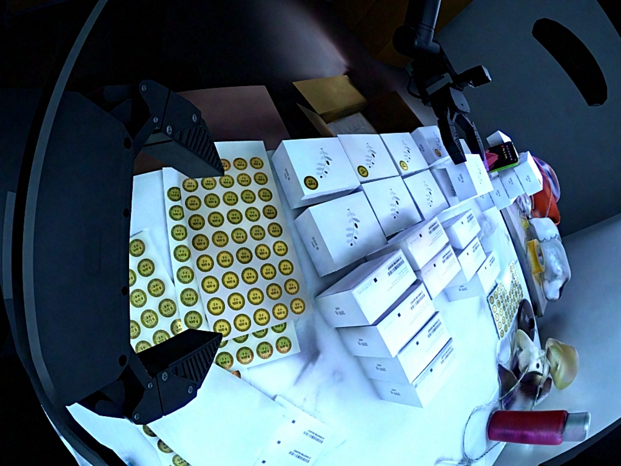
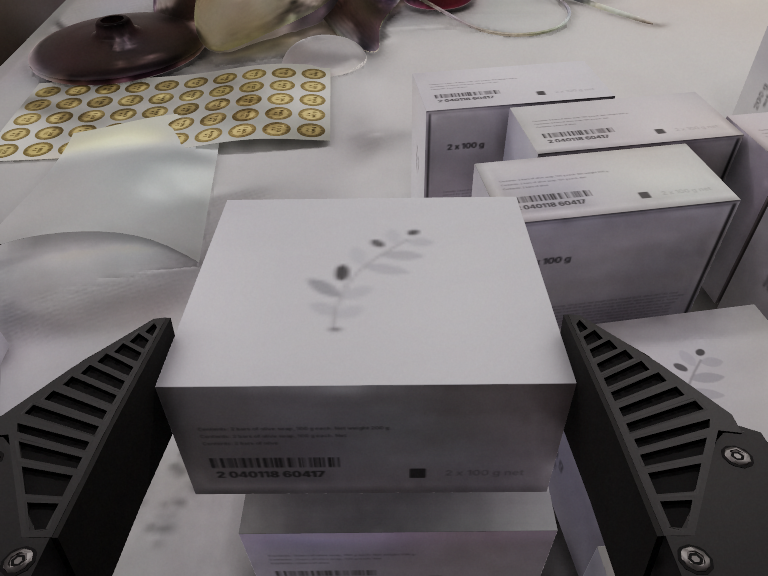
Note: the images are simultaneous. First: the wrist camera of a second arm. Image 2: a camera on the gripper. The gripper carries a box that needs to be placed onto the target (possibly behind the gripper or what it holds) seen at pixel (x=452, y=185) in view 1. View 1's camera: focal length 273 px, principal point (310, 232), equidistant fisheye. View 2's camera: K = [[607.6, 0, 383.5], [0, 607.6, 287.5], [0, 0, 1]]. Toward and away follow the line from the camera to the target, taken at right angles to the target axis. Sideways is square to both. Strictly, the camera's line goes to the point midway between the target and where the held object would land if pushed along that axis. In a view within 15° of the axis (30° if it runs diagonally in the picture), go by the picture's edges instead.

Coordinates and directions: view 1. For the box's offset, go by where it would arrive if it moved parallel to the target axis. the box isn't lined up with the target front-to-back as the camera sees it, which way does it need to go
forward, toward the camera
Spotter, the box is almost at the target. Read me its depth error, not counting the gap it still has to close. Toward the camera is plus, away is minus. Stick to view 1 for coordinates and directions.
-7.6 mm
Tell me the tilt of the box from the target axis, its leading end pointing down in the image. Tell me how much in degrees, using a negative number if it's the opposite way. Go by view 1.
-4
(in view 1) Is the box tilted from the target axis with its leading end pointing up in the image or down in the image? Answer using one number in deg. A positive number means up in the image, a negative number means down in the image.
4
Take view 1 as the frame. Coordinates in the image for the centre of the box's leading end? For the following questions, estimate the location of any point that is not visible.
(461, 180)
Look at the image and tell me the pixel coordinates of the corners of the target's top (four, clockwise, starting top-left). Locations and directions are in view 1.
(433, 169), (453, 167), (469, 200), (450, 207)
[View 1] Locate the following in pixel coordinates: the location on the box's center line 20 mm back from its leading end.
(469, 177)
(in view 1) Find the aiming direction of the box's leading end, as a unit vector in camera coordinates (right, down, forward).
[-0.46, 0.25, 0.85]
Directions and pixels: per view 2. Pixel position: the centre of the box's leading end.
(372, 380)
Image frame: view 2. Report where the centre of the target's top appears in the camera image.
(395, 417)
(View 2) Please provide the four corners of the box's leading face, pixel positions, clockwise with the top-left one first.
(247, 300), (502, 297), (547, 492), (194, 494)
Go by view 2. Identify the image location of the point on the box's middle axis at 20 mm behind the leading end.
(371, 338)
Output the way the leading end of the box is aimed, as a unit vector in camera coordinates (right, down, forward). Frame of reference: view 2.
[0.01, 0.77, 0.63]
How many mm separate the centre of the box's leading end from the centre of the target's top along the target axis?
22.7 mm
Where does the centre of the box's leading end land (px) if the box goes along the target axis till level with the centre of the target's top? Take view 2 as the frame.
(375, 418)
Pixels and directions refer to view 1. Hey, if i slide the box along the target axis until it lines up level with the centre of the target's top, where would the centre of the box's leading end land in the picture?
(454, 185)
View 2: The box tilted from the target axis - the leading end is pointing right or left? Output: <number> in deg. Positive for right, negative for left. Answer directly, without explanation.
-1
